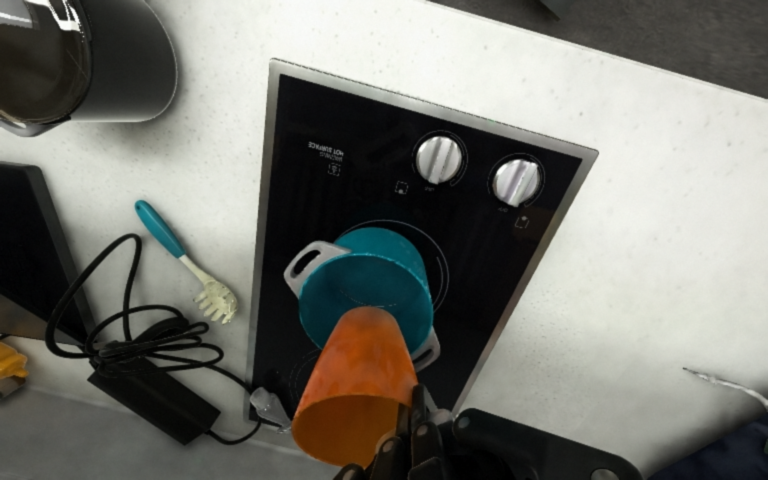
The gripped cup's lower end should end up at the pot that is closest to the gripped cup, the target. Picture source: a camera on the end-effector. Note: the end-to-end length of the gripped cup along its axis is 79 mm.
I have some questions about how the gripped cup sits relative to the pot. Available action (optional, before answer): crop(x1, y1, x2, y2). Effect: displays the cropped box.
crop(210, 180, 470, 440)
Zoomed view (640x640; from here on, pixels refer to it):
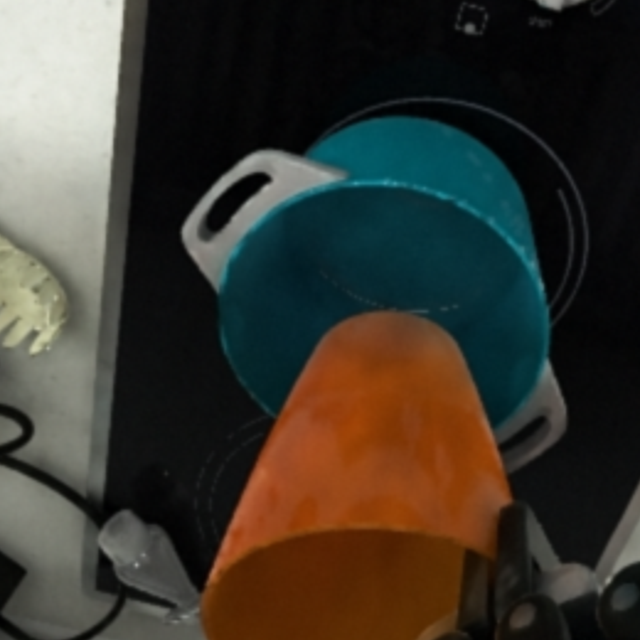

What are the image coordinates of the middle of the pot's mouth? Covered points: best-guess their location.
[380, 332]

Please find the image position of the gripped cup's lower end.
[388, 366]

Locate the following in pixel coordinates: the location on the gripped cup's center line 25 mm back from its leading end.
[384, 429]

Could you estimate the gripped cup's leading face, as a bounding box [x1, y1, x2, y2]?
[313, 308, 464, 418]

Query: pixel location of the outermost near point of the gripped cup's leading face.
[402, 309]

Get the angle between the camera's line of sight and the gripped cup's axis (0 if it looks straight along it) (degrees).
47

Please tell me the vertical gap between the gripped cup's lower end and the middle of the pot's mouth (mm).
5.7

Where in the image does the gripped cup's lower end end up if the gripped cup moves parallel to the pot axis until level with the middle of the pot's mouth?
[391, 355]

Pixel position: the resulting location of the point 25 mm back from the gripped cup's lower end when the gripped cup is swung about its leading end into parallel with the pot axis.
[377, 422]

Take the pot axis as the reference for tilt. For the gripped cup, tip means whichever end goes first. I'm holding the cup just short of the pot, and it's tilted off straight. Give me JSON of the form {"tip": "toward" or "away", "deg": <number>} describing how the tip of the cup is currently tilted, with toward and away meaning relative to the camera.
{"tip": "toward", "deg": 6}

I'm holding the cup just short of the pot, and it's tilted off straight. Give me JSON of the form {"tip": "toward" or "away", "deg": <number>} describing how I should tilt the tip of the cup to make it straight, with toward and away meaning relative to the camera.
{"tip": "away", "deg": 6}

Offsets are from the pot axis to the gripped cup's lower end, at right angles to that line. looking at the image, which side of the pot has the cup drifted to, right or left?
right

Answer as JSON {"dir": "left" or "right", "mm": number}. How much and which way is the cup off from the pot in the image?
{"dir": "right", "mm": 5.1}

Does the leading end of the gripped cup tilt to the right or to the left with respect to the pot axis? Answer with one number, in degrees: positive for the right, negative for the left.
-6

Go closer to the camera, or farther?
Closer.

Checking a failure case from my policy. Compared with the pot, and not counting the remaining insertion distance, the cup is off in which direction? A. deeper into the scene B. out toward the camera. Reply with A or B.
A
